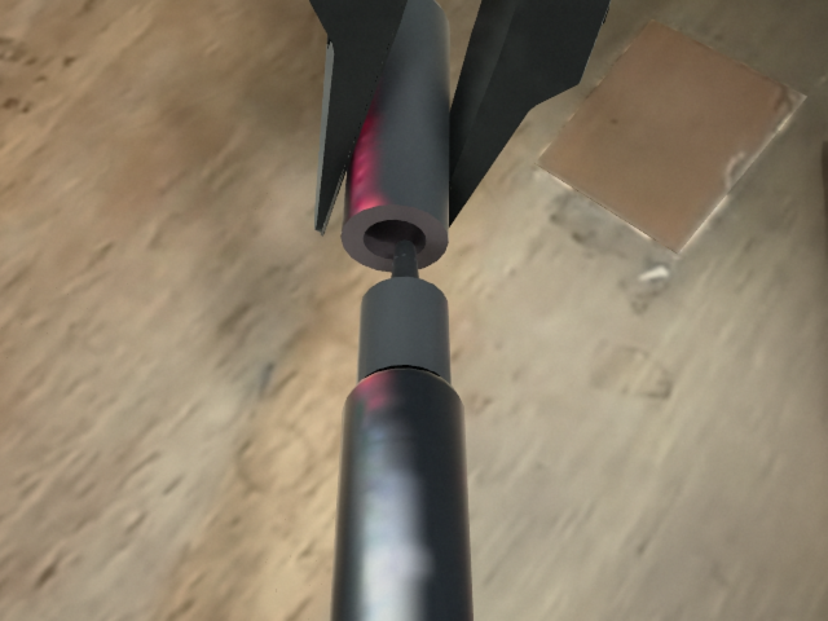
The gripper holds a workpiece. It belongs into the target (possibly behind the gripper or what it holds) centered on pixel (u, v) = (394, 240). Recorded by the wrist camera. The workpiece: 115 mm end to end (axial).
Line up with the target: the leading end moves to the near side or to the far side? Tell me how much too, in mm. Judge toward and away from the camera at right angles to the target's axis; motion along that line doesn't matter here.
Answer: Far side, 0.3 mm
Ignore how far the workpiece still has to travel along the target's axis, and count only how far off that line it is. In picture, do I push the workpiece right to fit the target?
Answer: No
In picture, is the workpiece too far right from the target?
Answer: Yes
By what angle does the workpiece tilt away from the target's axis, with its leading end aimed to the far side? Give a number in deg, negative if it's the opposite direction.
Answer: 10
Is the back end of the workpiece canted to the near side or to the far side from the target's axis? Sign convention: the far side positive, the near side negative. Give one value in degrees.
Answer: -10
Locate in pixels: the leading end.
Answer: (405, 246)
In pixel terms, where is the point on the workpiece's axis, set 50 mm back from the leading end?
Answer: (402, 564)
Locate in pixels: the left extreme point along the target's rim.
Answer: (362, 238)
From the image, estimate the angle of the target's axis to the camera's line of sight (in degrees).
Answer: 51°
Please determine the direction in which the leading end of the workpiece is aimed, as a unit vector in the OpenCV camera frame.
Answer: [0.00, -0.71, 0.70]
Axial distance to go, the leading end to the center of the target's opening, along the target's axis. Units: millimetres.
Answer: 1.3 mm
